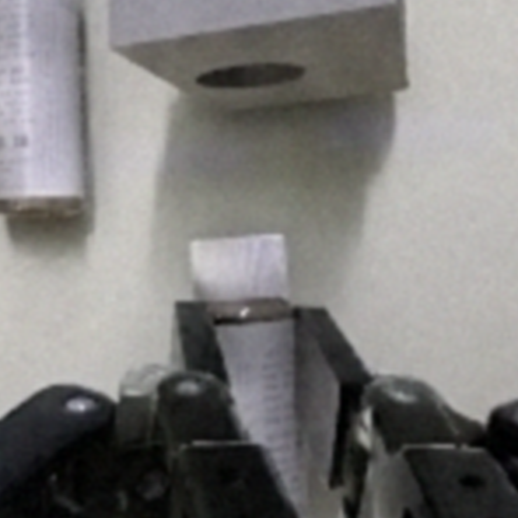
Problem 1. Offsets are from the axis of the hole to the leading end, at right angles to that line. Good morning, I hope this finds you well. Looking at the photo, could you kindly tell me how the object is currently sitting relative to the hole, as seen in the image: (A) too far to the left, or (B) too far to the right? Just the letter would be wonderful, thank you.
A

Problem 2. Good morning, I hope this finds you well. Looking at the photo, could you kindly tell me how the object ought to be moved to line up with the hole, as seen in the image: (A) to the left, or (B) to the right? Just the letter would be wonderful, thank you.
B

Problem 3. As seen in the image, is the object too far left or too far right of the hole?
Too far left
